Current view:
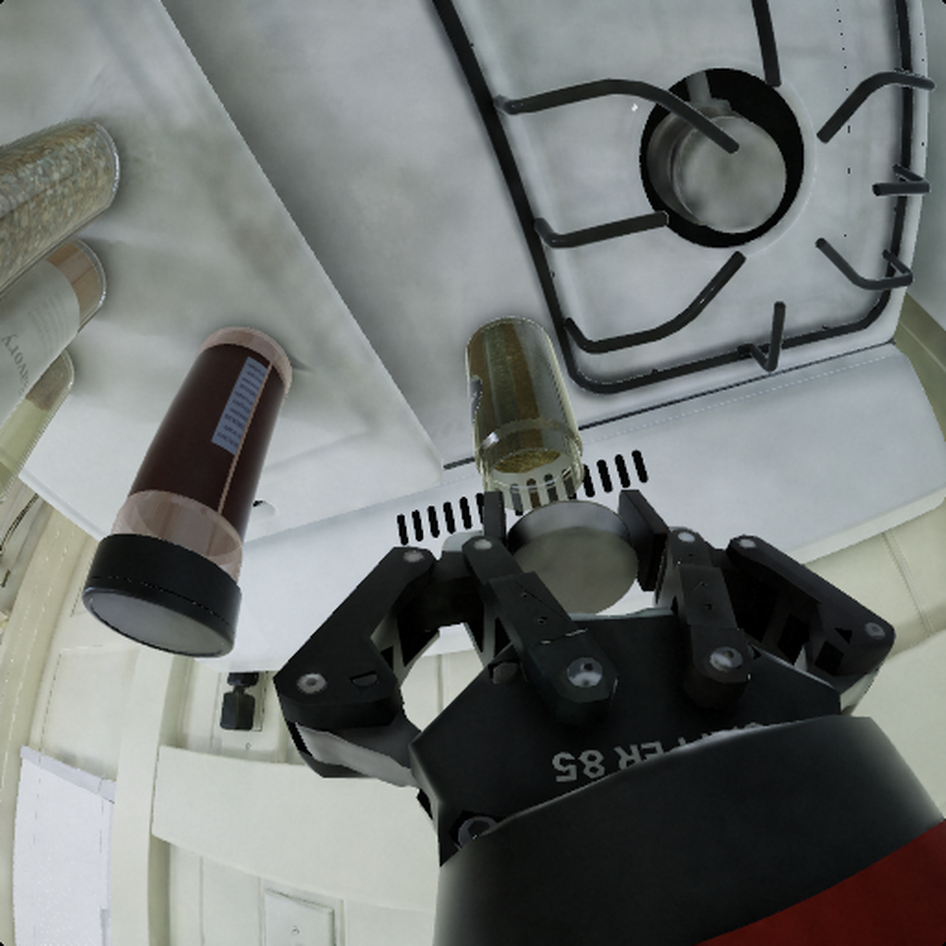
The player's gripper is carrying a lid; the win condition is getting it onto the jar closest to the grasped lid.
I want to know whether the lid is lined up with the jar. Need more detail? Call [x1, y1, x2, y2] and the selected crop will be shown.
[410, 360, 690, 640]
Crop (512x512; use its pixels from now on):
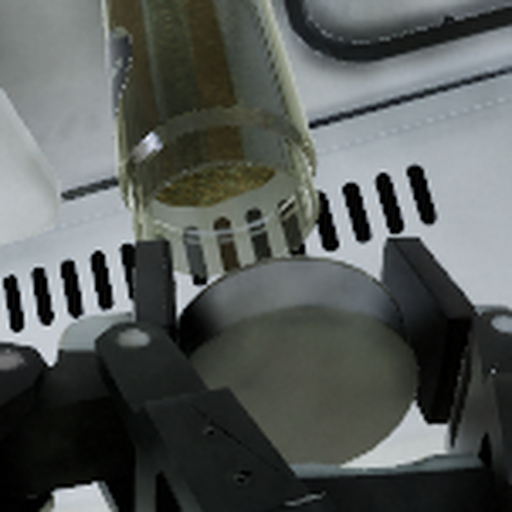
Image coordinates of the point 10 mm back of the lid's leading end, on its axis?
x=293, y=387
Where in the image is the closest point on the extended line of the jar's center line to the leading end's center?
x=249, y=358
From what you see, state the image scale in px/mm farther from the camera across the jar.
2.8
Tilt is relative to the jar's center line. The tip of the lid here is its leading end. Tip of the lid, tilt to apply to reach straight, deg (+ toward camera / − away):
18°
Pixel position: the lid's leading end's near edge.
x=272, y=255
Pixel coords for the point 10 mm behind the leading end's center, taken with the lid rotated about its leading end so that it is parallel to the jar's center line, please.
x=295, y=397
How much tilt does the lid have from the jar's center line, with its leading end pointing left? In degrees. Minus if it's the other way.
-1
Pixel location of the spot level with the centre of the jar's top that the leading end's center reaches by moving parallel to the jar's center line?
x=260, y=216
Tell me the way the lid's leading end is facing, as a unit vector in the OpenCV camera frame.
[0.03, -0.55, 0.84]
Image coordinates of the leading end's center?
x=287, y=350
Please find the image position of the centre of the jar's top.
x=227, y=223
